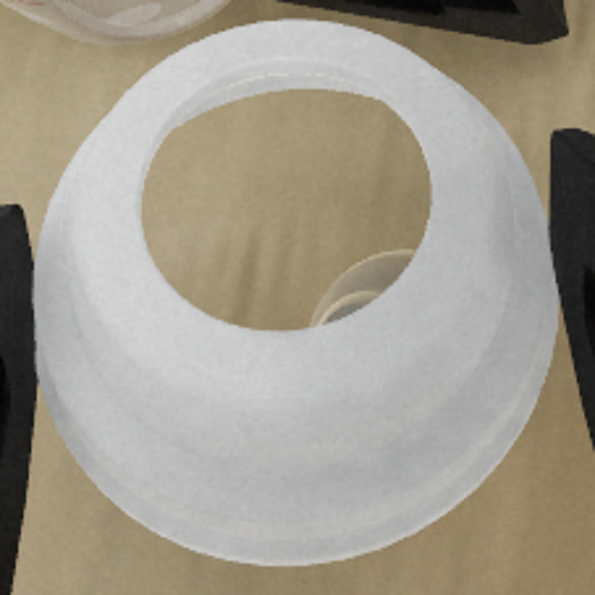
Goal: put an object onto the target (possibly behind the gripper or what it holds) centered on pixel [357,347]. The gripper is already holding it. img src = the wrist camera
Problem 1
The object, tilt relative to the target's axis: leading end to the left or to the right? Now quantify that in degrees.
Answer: 12 deg left
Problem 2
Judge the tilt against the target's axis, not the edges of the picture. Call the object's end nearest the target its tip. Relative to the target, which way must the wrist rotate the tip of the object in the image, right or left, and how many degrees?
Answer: Right, 12 degrees
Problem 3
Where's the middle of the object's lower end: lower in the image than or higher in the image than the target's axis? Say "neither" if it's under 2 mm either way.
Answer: Higher
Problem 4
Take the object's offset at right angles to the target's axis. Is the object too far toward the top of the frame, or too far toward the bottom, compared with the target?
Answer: Too far toward the top
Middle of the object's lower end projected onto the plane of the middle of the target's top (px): [332, 297]
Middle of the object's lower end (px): [300, 289]
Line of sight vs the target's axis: 14 deg
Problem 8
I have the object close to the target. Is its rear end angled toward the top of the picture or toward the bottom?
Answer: Top
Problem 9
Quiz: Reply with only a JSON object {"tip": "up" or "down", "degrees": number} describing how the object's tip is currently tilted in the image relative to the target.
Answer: {"tip": "down", "degrees": 17}
